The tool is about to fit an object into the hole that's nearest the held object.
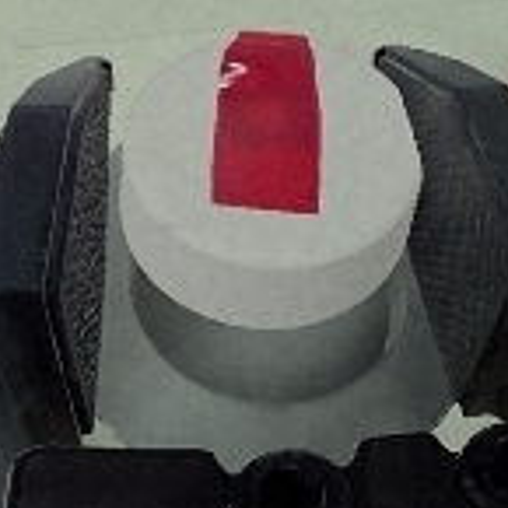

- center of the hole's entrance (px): (271,272)
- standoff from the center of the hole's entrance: 10.8 mm
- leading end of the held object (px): (267,198)
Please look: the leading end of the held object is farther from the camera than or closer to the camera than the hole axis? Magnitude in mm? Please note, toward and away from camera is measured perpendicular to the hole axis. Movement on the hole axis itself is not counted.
farther, 5.2 mm
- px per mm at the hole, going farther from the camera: 5.9
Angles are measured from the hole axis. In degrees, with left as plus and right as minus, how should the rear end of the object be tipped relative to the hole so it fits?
-3°
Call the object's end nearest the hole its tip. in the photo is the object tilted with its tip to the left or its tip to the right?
right
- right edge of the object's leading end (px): (410,226)
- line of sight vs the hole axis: 29°
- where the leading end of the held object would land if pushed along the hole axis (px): (258,237)
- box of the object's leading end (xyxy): [121, 94, 409, 330]
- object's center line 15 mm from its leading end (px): (276,129)
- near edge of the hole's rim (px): (235,400)
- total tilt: 4°
